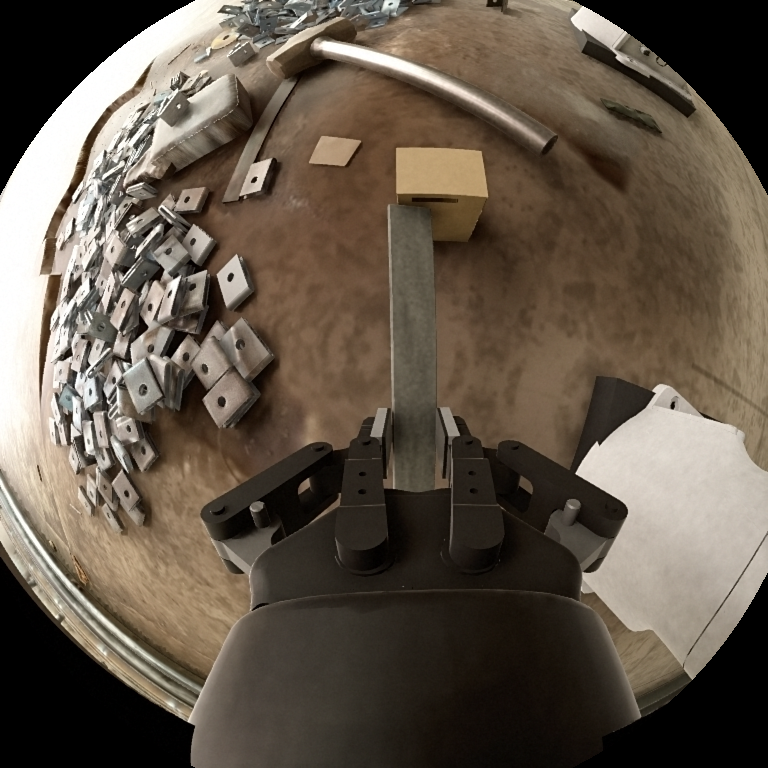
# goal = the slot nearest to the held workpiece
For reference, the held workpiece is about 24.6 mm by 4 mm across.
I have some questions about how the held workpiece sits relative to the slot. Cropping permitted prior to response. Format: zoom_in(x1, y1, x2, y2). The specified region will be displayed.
zoom_in(330, 160, 530, 360)
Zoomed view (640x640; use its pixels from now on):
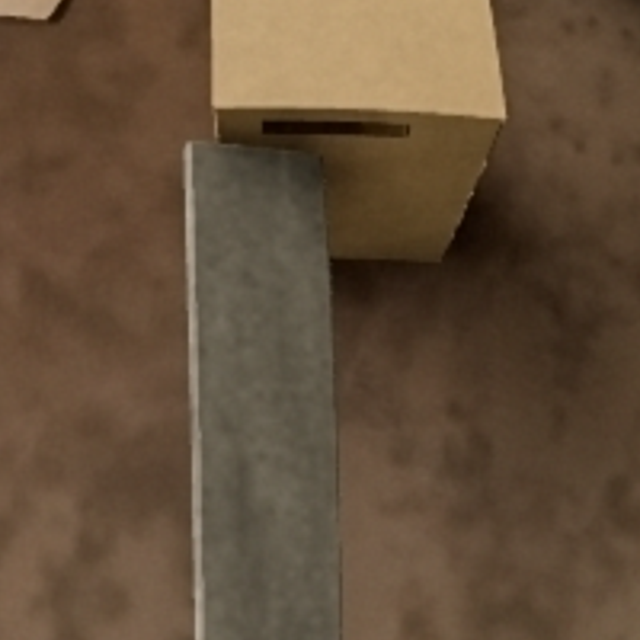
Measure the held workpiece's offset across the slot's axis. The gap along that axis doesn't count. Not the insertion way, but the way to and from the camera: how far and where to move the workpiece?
5 mm closer to the camera
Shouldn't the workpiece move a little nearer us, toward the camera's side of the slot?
Yes
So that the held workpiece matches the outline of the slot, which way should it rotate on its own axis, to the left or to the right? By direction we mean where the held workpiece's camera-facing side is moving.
left
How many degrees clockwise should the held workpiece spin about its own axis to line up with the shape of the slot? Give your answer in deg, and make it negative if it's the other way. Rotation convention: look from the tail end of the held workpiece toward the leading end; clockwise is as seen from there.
-17
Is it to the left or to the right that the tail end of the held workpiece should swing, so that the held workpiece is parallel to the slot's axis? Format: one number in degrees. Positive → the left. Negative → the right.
+2
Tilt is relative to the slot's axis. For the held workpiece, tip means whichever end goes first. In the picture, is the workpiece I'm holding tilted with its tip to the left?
Yes
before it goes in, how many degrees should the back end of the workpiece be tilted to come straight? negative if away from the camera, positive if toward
+3°
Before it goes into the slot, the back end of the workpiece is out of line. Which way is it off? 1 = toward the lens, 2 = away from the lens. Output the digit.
2
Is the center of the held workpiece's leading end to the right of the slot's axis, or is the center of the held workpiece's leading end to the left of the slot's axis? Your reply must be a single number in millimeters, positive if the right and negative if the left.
-14
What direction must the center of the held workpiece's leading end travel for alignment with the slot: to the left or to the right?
right
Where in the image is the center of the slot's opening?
(336, 128)
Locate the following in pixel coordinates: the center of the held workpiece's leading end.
(254, 150)
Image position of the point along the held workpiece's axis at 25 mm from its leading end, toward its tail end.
(260, 277)
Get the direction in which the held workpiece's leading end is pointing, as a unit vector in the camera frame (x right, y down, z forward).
[-0.02, -0.99, -0.12]
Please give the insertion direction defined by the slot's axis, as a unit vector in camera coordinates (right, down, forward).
[0.01, -1.00, -0.07]
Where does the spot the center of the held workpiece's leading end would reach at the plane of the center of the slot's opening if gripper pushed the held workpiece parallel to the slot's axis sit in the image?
(254, 143)
